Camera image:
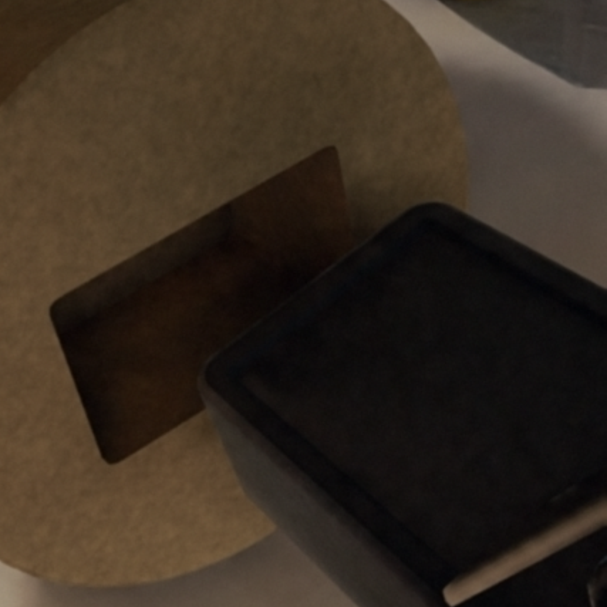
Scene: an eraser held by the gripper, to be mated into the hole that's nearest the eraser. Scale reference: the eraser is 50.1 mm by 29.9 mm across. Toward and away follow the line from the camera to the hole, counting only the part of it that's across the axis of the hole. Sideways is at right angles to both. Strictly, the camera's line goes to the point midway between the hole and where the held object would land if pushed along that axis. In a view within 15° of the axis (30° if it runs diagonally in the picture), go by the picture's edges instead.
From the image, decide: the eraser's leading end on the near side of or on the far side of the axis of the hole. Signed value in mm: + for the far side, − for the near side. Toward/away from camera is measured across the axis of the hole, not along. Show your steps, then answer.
Leading end at (326, 339), hole at (219, 307)
Gap along the axis ≈ 10.7 mm
Pushed straight in, it lands at (285, 312)
Its miss has a component of 56.7 px to the far side
Scale that way ≈ 4.23 px/mm
Offset = 56.7 / 4.23 = 13.4 mm
So: 13.4
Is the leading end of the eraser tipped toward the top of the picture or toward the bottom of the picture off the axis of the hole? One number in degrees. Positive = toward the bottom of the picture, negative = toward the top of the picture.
-3
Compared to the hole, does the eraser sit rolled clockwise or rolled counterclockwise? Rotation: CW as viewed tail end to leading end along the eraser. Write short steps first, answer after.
Across its leading end, its midline runs from (215, 424) to (432, 258)
Matched to the hole, that would run from (211, 412) to (434, 272)
So it's rolled about 8° counterclockwise
So: counterclockwise
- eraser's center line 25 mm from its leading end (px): (440, 425)
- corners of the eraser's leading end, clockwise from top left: (189, 366), (420, 194), (444, 316), (238, 477)
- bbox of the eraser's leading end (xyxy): [189, 194, 444, 477]
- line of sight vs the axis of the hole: 44 degrees
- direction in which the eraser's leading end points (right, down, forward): [-0.48, -0.45, 0.75]
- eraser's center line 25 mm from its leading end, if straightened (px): (439, 414)
